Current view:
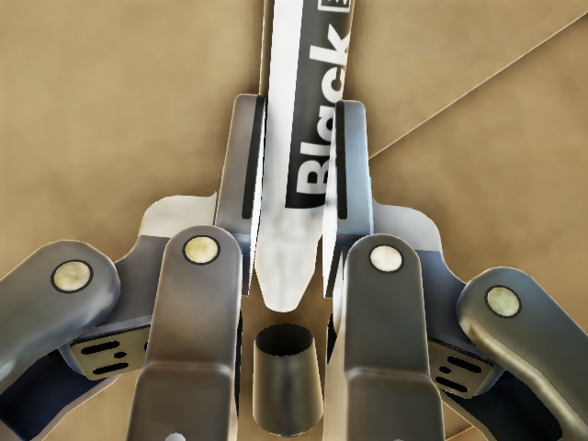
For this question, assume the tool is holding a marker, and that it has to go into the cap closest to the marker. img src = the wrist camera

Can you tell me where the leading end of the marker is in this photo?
(281, 303)

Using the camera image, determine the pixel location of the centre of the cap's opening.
(284, 339)

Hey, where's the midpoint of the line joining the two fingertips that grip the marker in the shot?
(296, 132)

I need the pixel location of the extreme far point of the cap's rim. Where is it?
(283, 324)

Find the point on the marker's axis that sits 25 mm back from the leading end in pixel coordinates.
(289, 209)

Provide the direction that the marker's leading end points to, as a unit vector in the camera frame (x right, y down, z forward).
[-0.09, 0.92, 0.38]

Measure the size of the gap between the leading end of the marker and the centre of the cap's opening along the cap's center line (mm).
11 mm

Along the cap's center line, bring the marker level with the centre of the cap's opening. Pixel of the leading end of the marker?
(283, 340)

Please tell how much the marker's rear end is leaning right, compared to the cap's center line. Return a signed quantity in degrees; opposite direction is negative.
7

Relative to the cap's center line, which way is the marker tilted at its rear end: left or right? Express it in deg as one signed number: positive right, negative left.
7

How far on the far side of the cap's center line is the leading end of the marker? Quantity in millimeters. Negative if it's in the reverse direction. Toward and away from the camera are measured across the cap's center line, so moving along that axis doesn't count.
0

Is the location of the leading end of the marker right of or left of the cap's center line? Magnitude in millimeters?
0 mm

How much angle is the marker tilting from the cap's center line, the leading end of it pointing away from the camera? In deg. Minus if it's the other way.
1

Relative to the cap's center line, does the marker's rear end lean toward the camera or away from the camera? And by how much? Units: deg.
Toward, 1°

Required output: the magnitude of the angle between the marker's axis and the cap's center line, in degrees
8°

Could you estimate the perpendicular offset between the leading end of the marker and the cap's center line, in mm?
0 mm
